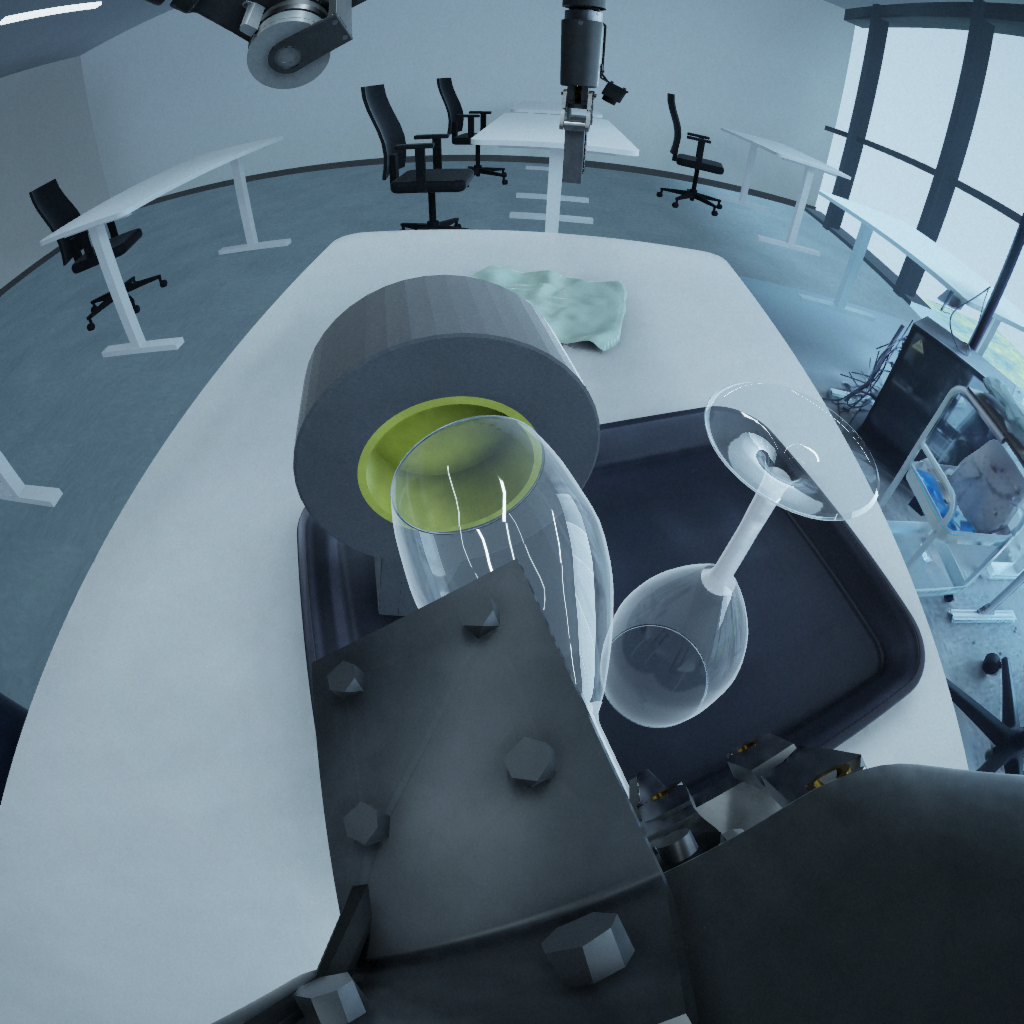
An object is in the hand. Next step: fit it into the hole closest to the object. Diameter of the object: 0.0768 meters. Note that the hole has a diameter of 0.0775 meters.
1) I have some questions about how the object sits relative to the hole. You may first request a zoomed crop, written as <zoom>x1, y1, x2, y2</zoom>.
<zoom>260, 320, 650, 710</zoom>
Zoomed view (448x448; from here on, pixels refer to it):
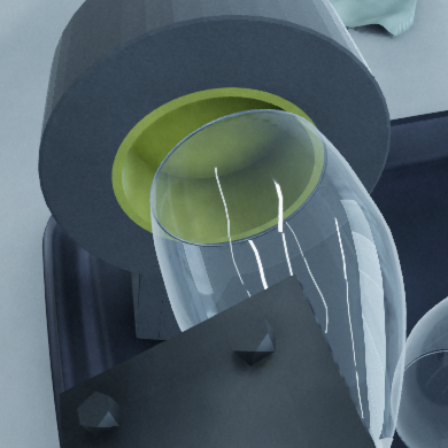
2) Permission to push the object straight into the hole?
No. Swing the object's back end 8 degrees left and 2 degrees closer to the camera, pivoting on its leading end. Move the object 7.3 mm left and 4.0 mm farther from the camera. Then slide it straight in.
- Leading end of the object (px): [241, 183]
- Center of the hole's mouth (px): [219, 175]
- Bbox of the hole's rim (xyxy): [122, 96, 314, 237]
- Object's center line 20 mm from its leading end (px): [258, 221]
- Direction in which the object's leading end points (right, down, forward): [-0.36, -0.73, 0.58]
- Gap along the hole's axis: 10.5 mm
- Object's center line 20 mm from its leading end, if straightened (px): [250, 222]
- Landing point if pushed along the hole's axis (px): [236, 164]
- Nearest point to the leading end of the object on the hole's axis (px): [223, 194]
